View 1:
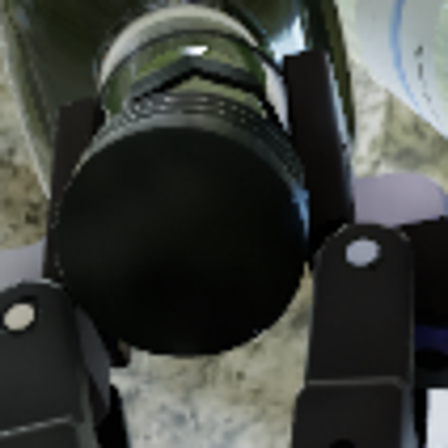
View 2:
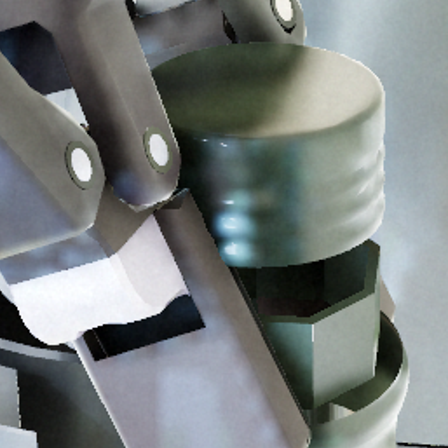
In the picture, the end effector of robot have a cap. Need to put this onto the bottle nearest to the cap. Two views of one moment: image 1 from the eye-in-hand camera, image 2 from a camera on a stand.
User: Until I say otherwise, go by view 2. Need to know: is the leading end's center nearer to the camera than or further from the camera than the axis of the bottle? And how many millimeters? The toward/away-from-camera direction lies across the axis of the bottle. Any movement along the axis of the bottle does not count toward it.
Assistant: Further, 4 mm
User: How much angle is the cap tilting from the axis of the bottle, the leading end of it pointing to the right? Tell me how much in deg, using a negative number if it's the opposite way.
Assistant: 0.5
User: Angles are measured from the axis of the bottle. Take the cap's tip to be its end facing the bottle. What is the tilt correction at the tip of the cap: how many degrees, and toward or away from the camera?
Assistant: 10.2° away from the camera
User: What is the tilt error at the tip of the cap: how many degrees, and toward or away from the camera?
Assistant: 10.2° toward the camera
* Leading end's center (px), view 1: (191, 199)
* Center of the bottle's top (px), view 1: (202, 158)
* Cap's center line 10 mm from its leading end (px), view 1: (184, 227)
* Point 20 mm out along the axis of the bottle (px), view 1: (212, 196)
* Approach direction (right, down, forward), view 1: [-0.05, -0.10, 0.99]
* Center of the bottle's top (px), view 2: (282, 264)
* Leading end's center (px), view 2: (260, 213)
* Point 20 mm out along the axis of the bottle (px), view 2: (281, 132)
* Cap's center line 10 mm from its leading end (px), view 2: (259, 140)
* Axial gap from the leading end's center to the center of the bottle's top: 5 mm
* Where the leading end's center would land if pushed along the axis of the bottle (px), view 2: (260, 246)
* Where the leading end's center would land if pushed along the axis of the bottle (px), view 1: (190, 189)
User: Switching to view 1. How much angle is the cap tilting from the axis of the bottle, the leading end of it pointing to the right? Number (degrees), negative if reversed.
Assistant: 8.2
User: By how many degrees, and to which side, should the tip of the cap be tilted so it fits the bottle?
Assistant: 8.2° to the left
